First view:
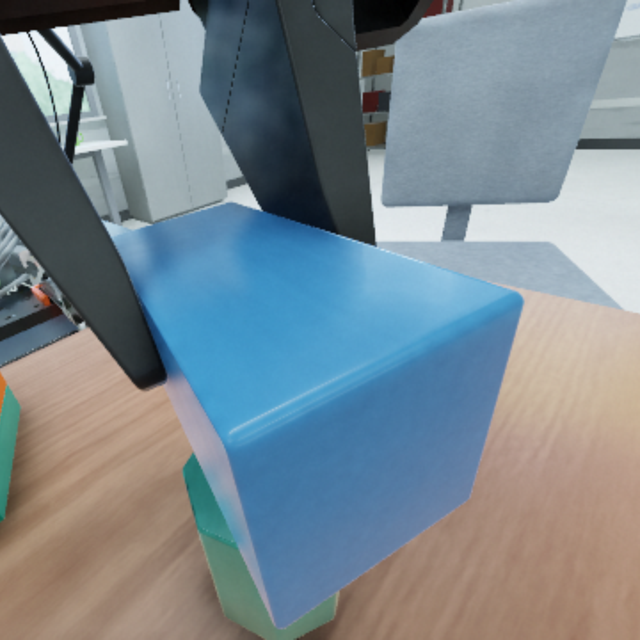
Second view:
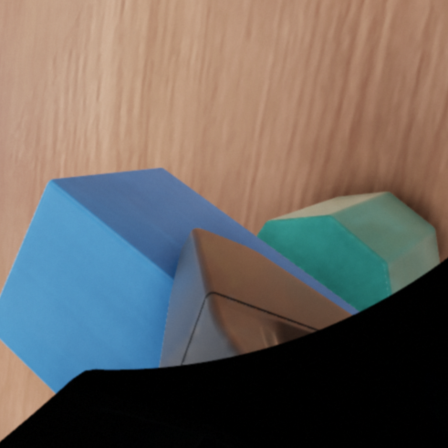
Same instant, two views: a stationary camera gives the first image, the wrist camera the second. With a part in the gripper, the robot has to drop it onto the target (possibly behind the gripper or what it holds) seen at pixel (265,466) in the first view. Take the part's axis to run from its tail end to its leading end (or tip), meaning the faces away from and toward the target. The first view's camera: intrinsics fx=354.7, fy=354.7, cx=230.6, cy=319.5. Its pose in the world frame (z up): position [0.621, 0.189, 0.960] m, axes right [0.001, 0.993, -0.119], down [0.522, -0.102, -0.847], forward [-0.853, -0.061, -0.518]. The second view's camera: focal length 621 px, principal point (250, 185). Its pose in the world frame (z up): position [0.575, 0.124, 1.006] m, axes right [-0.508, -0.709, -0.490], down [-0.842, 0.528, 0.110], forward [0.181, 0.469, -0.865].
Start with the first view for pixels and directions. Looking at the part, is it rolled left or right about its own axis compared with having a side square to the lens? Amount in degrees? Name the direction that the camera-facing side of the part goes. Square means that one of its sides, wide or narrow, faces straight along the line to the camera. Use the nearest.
Right, 21°
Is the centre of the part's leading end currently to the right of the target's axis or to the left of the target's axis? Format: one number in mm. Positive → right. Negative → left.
+0.2
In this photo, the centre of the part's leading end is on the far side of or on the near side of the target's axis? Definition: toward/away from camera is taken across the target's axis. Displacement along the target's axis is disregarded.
Near side
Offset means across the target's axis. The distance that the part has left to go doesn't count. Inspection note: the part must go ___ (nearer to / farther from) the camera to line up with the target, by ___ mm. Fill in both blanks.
Farther from, 2.7 mm
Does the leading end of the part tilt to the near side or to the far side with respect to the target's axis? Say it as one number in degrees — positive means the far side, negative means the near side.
-1
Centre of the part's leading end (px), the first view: (259, 404)
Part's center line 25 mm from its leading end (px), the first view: (236, 280)
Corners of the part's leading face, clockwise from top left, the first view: (149, 355), (251, 314), (472, 501), (279, 636)
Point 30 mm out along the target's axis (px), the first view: (253, 356)
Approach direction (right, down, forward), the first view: [0.12, 0.85, 0.52]
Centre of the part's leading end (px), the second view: (251, 321)
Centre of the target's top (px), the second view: (309, 301)
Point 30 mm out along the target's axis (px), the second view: (233, 351)
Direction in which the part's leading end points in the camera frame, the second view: [0.44, -0.09, 0.89]
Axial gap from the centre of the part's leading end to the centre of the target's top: 21.1 mm
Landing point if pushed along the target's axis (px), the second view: (301, 290)
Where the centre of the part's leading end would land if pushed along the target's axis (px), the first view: (267, 476)
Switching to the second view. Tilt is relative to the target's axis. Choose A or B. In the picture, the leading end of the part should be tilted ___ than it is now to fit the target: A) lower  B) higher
B
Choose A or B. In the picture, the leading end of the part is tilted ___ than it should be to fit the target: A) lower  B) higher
A
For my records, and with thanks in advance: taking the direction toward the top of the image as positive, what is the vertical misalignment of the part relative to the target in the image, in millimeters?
+2.0 mm
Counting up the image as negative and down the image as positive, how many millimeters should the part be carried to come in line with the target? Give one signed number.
+2.0 mm
